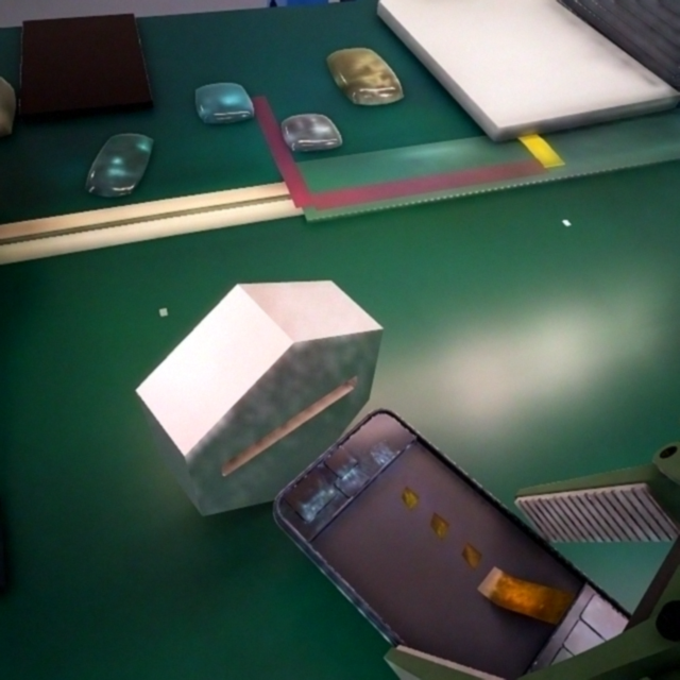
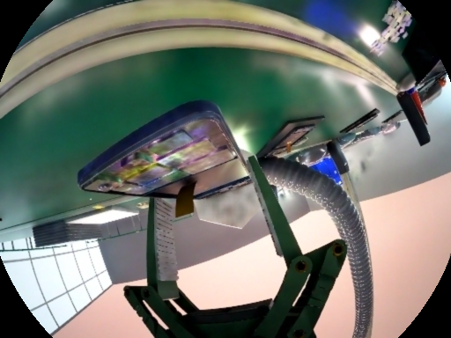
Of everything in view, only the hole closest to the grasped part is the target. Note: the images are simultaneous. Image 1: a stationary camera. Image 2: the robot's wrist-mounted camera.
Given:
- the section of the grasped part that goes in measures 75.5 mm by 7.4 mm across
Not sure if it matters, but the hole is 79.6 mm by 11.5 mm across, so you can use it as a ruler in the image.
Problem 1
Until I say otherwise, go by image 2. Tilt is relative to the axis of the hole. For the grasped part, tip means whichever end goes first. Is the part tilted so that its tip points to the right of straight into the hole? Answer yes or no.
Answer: yes
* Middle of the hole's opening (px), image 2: (227, 187)
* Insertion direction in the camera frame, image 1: [-0.64, -0.63, 0.44]
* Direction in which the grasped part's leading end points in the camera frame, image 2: [0.22, 0.18, 0.96]
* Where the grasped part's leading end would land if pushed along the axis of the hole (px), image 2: (226, 189)
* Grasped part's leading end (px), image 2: (224, 188)
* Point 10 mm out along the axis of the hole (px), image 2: (226, 186)
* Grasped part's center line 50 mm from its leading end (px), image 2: (213, 184)
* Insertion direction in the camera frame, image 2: [0.12, 0.19, 0.97]
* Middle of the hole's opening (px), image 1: (293, 423)
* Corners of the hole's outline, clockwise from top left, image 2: (200, 192), (252, 174), (255, 181), (202, 200)
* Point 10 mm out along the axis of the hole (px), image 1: (306, 438)
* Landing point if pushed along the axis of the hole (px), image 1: (297, 418)
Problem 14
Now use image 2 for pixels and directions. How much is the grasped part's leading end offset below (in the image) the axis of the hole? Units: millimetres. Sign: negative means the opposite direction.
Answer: 2.7
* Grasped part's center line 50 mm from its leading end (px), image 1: (410, 530)
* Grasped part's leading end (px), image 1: (326, 452)
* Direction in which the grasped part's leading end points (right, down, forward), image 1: [-0.72, -0.59, 0.37]
